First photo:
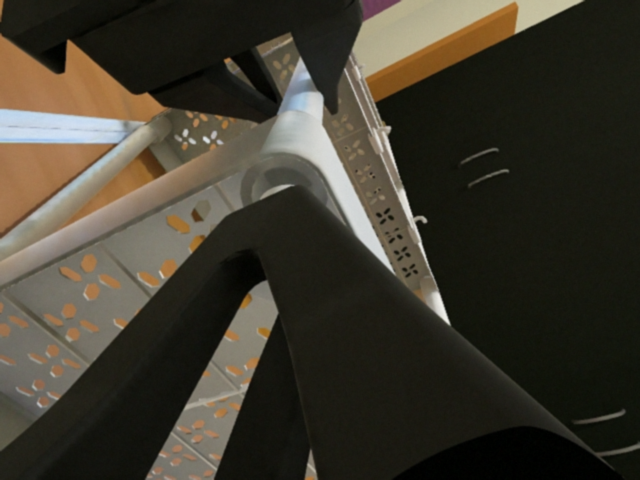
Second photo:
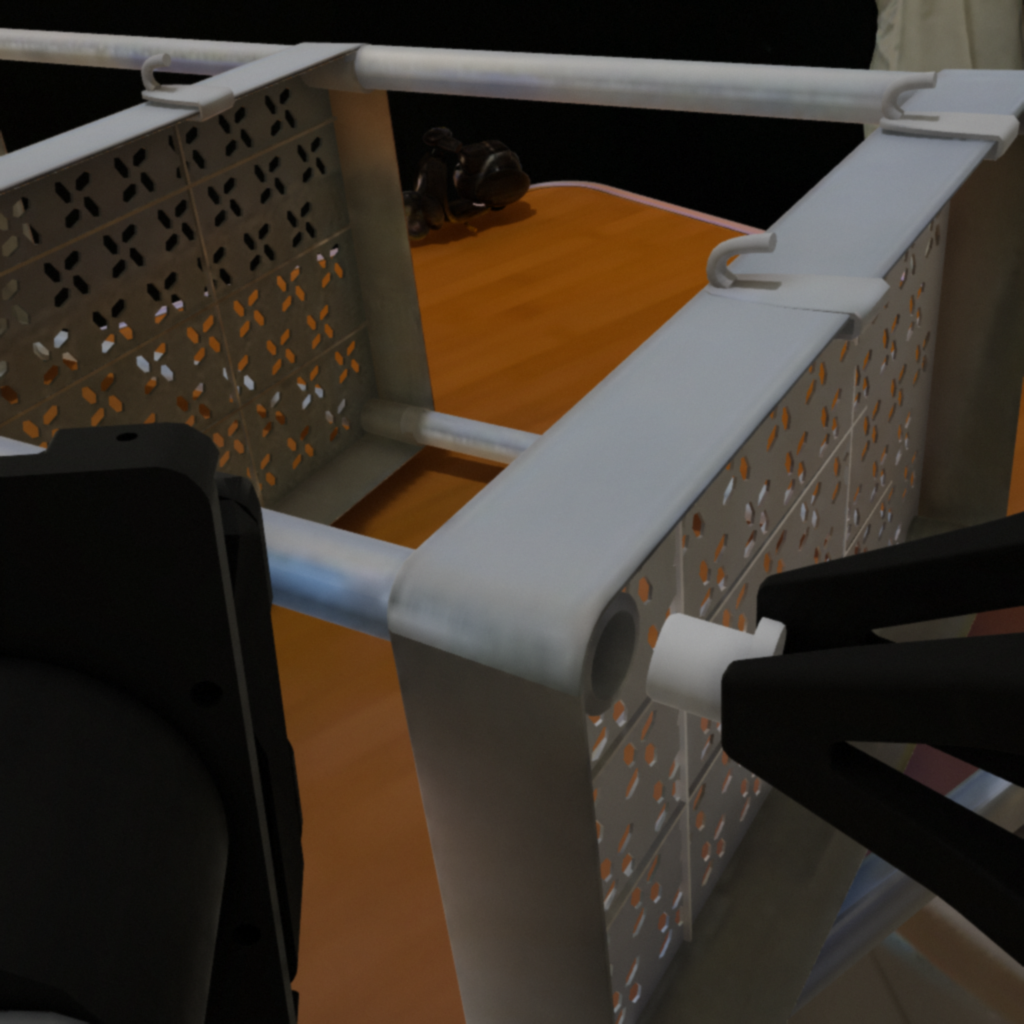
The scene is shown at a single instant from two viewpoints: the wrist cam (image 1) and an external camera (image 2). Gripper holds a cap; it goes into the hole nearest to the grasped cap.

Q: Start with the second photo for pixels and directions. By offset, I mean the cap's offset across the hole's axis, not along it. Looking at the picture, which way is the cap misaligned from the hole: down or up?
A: Up
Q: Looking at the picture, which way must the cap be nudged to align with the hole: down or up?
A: Down
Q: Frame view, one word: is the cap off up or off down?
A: up
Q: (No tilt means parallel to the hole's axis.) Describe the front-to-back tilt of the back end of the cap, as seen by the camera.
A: Leaning away from the camera
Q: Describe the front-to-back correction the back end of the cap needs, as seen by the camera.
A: Leaning toward the camera
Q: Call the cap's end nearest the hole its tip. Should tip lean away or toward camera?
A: away
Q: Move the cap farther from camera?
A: Yes
